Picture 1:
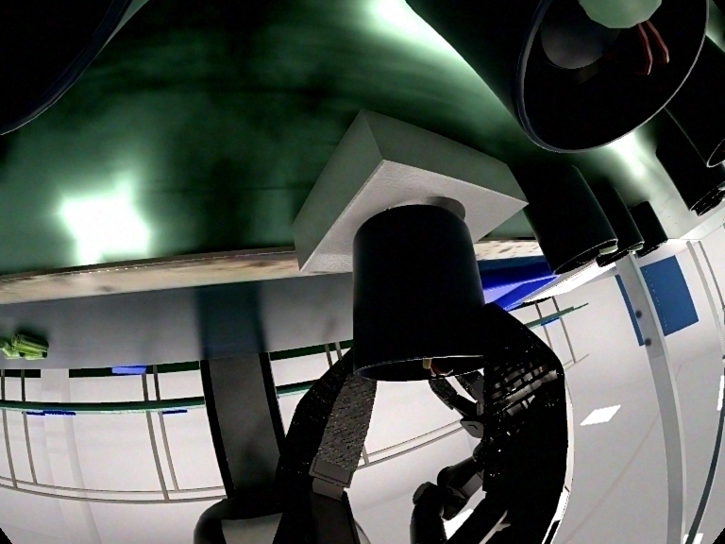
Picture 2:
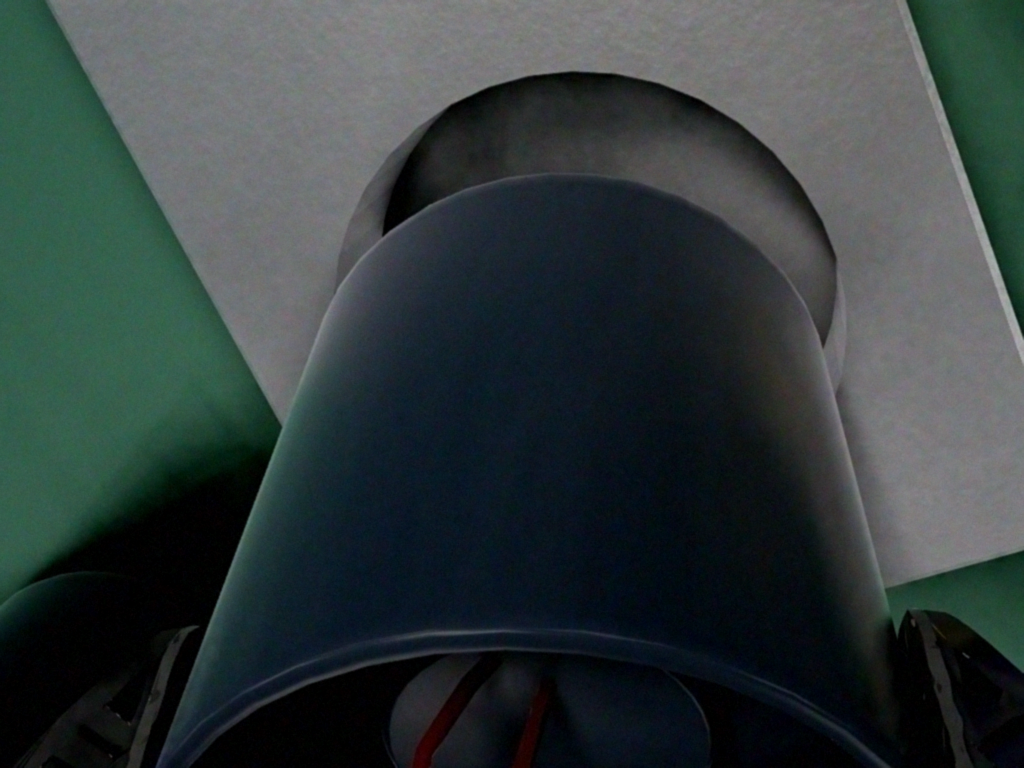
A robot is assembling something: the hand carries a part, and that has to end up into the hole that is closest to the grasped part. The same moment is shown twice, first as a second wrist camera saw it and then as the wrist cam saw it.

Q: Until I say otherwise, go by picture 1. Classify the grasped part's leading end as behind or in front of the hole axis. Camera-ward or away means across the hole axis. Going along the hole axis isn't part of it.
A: in front
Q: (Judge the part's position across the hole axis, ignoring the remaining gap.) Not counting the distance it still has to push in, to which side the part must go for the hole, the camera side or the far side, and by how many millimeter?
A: To the far side, 5.3 mm.
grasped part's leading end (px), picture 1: (411, 240)
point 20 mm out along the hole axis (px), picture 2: (555, 395)
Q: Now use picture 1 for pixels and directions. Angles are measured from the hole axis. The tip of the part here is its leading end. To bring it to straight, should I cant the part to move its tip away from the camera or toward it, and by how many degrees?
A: Tip toward the camera, 10°
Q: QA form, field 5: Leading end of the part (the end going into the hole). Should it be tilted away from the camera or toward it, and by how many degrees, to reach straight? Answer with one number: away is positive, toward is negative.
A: -10°
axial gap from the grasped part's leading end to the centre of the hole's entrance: 7.3 mm
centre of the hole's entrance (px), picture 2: (580, 334)
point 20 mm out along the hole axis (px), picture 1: (421, 264)
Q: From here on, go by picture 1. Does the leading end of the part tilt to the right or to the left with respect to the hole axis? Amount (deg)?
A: right, 10 degrees
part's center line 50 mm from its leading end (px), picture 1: (421, 331)
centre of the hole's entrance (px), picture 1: (410, 232)
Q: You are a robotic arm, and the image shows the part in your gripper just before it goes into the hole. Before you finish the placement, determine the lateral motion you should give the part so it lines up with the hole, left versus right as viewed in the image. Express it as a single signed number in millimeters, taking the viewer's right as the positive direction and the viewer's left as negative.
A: +1.2 mm
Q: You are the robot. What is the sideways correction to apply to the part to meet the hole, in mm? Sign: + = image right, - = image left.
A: +1.2 mm
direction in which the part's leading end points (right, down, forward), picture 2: [0.07, -0.58, 0.81]
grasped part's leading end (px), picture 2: (566, 395)
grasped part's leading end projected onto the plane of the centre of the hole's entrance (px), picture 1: (407, 229)
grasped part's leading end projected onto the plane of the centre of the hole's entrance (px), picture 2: (574, 373)
